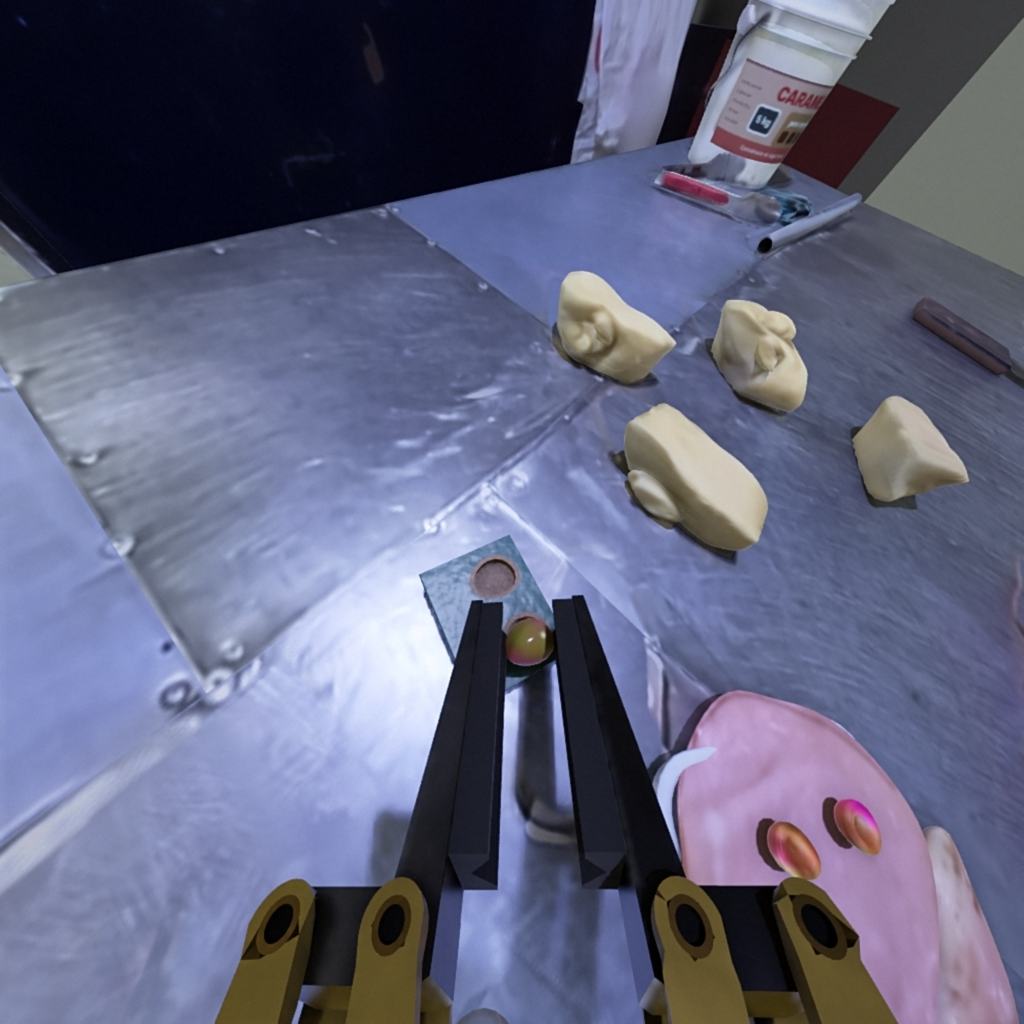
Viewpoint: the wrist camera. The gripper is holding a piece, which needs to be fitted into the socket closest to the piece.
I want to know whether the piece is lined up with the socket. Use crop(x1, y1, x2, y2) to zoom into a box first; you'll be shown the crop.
crop(450, 590, 570, 710)
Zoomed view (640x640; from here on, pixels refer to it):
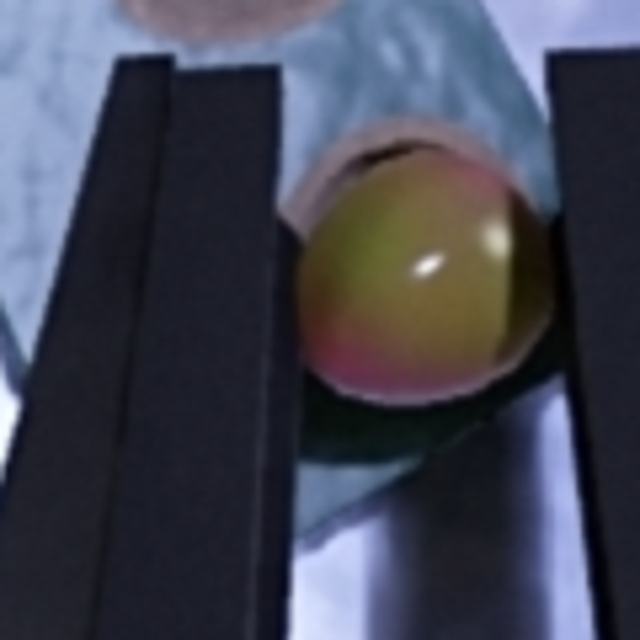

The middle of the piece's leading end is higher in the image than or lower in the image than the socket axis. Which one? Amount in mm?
Lower, 4.6 mm

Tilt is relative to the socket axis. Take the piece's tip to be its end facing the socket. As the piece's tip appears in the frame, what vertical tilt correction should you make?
Tip tilted up

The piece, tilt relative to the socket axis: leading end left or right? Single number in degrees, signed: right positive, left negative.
-2

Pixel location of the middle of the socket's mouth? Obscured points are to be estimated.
(403,257)

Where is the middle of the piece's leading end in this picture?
(416,287)

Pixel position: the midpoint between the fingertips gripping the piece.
(419,176)

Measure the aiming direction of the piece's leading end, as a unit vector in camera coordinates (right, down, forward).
[-0.19, 0.54, 0.82]

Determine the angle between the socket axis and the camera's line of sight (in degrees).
13°

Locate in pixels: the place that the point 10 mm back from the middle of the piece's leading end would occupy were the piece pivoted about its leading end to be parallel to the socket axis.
(445,275)

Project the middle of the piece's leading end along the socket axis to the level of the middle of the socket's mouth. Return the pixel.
(358,312)
